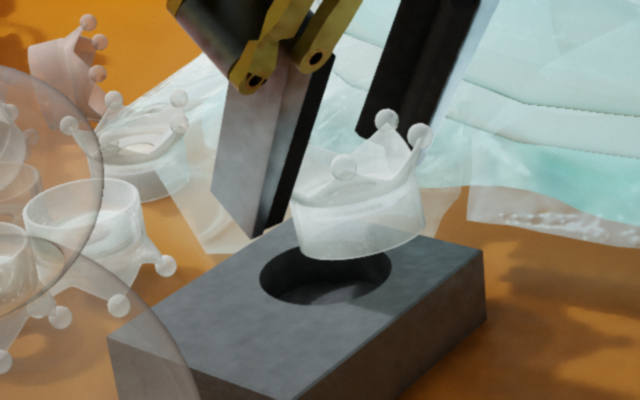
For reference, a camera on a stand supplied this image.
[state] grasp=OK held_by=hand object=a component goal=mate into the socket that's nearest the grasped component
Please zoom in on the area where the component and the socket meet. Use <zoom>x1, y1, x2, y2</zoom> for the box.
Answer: <zoom>130, 70, 450, 390</zoom>
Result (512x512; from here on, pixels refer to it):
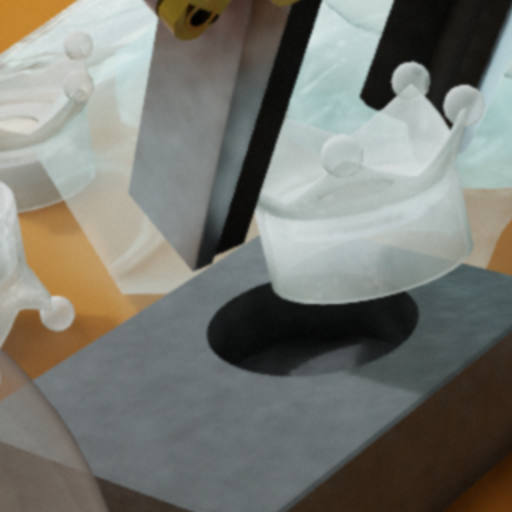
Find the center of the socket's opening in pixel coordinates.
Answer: x=312, y=322
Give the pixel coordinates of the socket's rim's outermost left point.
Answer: x=206, y=334
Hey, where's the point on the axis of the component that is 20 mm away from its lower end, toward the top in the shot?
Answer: x=350, y=165
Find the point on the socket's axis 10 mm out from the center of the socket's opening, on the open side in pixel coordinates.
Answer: x=306, y=274
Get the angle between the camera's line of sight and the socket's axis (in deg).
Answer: 62 degrees
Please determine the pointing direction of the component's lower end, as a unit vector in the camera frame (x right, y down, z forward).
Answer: [0.22, 0.93, 0.28]
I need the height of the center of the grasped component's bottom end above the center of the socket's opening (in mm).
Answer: 6 mm
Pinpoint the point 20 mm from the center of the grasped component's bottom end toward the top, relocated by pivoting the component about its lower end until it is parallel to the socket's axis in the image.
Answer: x=362, y=168
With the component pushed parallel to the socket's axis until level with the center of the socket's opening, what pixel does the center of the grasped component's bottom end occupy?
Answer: x=375, y=292
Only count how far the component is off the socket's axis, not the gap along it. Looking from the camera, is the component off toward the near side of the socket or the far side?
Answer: Far side
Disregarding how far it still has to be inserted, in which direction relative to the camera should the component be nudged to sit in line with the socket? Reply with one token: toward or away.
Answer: toward
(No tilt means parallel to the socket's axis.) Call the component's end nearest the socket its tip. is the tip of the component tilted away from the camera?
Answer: no
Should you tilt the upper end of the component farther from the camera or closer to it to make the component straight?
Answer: closer
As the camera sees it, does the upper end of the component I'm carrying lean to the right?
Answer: No
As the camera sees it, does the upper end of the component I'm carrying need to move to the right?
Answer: Yes
